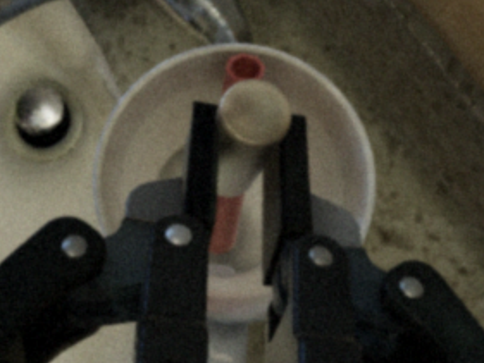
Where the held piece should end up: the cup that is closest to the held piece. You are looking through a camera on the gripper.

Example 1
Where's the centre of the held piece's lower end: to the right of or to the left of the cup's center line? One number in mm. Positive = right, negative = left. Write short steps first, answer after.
Bottom at (227, 170), cup at (236, 179)
Gap along the axis ≈ 17.5 mm
Pushed straight in, it lands at (224, 178)
Its miss has a component of 12.2 px left
Scale that way ≈ 3.12 px/mm
Offset = 12.2 / 3.12 = 3.9 mm
Answer: -3.9
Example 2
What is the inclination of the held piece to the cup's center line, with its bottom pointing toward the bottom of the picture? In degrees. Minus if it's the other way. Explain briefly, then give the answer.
Bottom at (227, 170)
30 mm back along its center line: (242, 137)
If it were straight, that would be at (233, 154)
The difference has a component of 17.2 px toward the top of the picture
At about 3.91 px/mm, that's 17.2 / 3.91 = 4.4 mm
Its back end leans asin(4.4 / 30) = 8° that way, so its bottom points toward the bottom of the picture
Answer: 8
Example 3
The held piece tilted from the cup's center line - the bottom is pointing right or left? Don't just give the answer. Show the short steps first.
Bottom at (227, 170)
30 mm back along its center line: (242, 137)
If it were straight, that would be at (233, 154)
The difference has a component of 9.9 px right
At about 3.97 px/mm, that's 9.9 / 3.97 = 2.5 mm
Its back end leans asin(2.5 / 30) = 5° that way, so its bottom points left
Answer: left
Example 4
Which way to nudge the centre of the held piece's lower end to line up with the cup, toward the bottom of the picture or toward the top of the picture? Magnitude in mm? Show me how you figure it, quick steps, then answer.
Bottom at (227, 170), cup at (236, 179)
Gap along the axis ≈ 17.5 mm
Pushed straight in, it lands at (224, 178)
Its miss has a component of 1.6 px toward the top of the picture
Scale that way ≈ 3.09 px/mm
Offset = 1.6 / 3.09 = 0.5 mm
Answer: down, 0.5 mm
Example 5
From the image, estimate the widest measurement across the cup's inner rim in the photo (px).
268 px
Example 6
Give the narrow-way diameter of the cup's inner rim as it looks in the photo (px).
260 px
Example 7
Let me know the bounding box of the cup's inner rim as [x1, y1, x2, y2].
[101, 52, 369, 314]
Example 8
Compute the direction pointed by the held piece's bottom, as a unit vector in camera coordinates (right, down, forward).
[-0.15, 0.33, 0.93]
